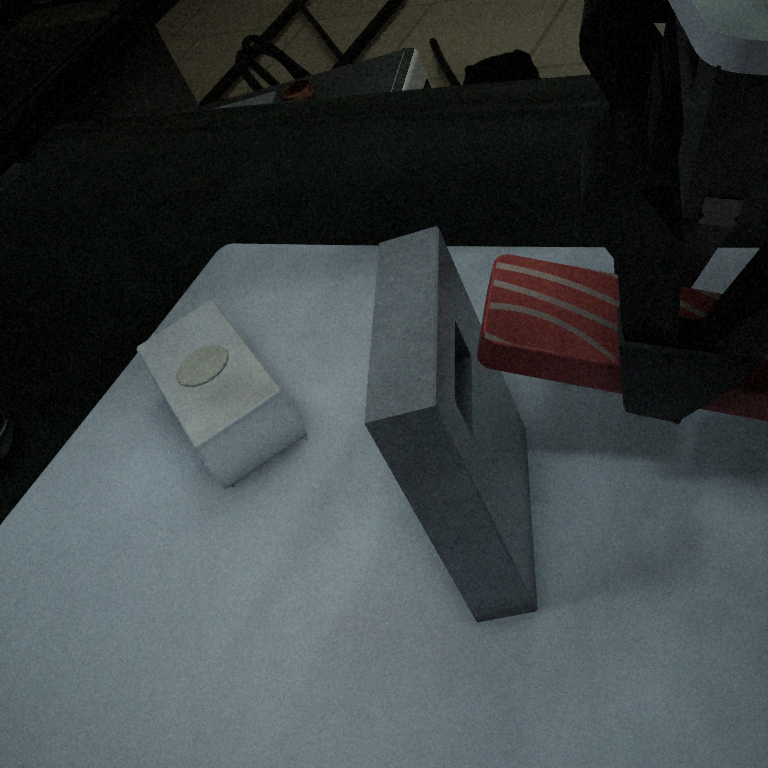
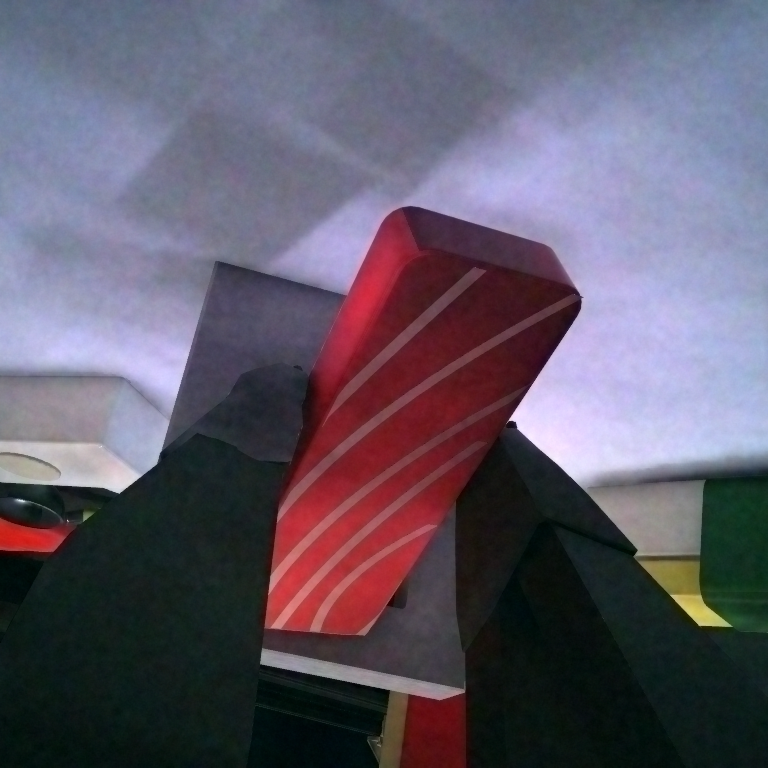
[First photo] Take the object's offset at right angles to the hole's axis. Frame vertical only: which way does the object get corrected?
Toward the bottom

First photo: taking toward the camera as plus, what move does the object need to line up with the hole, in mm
-1.4 mm

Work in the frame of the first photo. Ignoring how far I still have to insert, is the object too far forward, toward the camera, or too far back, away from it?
It's too far forward.

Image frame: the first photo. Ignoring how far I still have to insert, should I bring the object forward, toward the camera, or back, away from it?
I should bring it back.

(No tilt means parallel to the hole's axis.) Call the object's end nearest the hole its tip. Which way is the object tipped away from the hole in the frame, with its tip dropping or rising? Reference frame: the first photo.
rising

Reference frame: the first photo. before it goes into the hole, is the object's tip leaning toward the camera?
yes
